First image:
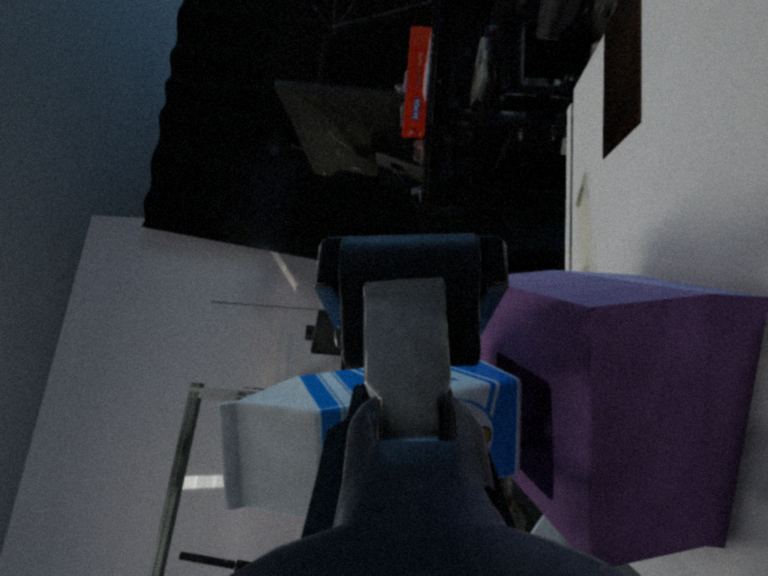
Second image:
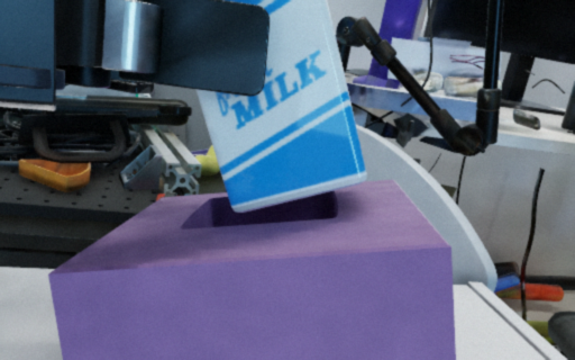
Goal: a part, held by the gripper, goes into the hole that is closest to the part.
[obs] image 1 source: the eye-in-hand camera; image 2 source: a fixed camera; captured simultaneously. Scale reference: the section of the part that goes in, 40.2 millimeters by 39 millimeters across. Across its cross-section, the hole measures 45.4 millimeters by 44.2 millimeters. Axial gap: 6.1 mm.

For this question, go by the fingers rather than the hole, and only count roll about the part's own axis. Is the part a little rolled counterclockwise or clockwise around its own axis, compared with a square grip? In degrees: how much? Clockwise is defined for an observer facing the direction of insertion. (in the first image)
5° clockwise
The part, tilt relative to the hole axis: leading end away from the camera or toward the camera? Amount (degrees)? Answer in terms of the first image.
10° away
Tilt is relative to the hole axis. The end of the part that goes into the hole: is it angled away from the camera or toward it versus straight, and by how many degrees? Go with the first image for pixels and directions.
Away from the camera, 10°
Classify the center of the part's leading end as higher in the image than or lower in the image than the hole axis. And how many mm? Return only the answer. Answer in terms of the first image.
5.9 mm higher
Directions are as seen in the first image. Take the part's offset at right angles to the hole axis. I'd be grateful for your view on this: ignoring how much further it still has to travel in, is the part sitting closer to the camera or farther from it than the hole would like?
farther
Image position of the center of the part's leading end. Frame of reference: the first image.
(494, 408)
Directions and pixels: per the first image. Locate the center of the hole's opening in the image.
(521, 420)
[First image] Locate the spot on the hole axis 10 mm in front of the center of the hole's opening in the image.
(497, 423)
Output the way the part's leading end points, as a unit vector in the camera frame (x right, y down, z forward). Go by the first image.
[0.94, -0.07, 0.34]
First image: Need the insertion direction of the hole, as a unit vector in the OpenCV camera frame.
[0.98, -0.09, 0.17]
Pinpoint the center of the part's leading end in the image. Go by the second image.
(302, 184)
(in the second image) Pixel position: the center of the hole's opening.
(265, 206)
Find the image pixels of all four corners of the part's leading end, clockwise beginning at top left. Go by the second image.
(251, 185), (359, 158), (368, 183), (233, 216)
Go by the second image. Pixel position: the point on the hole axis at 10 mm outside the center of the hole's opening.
(261, 175)
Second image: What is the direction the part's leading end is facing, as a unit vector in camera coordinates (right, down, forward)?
[0.26, 0.95, 0.19]
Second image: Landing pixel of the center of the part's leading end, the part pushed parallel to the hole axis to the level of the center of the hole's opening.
(304, 203)
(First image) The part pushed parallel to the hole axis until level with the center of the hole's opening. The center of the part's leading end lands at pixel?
(507, 406)
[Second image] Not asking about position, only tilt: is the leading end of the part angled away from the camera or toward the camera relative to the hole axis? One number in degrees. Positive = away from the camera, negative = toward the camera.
2
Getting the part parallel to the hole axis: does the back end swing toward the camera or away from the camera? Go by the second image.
away
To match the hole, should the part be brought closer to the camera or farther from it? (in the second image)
Farther
